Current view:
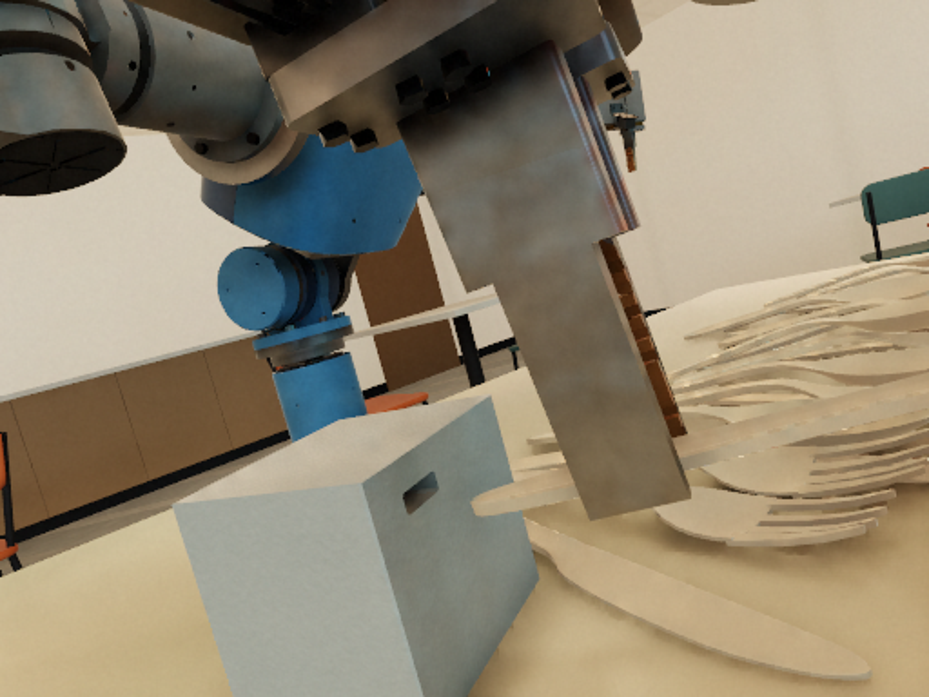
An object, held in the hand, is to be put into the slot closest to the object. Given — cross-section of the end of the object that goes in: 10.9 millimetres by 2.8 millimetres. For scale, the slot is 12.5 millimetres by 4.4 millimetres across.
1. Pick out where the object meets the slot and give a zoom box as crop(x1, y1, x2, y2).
crop(370, 400, 580, 610)
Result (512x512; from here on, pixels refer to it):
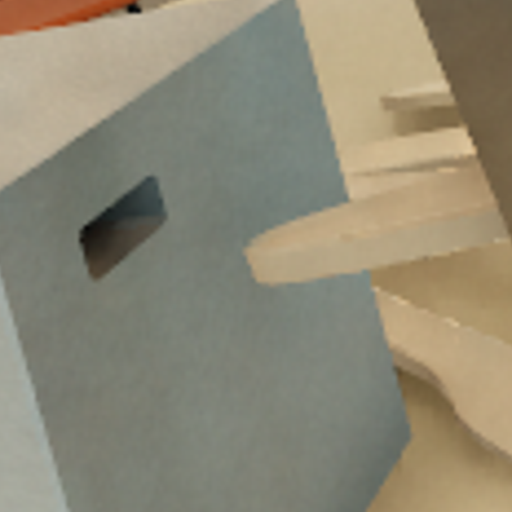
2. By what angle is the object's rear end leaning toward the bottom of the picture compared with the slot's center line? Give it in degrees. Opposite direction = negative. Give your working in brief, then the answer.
Leading end at (252, 261)
10 mm back along its center line: (373, 230)
If it were straight, that would be at (373, 251)
The difference has a component of 21.0 px toward the top of the picture
At about 14.21 px/mm, that's 21.0 / 14.21 = 1.5 mm
Its rear end leans asin(1.5 / 10) = 9° that way, so its leading end points toward the bottom of the picture
=> -9
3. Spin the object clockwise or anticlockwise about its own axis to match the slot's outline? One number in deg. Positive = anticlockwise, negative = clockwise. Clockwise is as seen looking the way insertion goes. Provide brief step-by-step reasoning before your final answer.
Across its leading end, its midline runs from (245, 244) to (259, 278)
Matched to the slot, that would run from (245, 244) to (258, 278)
So it's rolled about 1° anticlockwise
=> -1
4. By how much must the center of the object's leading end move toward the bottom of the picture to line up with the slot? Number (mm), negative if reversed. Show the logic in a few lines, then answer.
Leading end at (252, 261), slot at (125, 226)
Gap along the axis ≈ 11.4 mm
Pushed straight in, it lands at (124, 271)
Its miss has a component of 45.6 px toward the bottom of the picture
Scale that way ≈ 13.03 px/mm
Offset = 45.6 / 13.03 = 3.5 mm
=> -3.5
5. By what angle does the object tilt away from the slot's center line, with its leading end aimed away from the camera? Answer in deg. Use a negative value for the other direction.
-4
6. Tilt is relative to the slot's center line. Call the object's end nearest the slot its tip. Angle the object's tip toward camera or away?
away
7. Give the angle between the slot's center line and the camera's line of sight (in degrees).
57
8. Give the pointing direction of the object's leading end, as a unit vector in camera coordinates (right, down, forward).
[-0.88, 0.32, 0.36]
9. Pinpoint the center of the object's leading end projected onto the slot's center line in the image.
(251, 213)
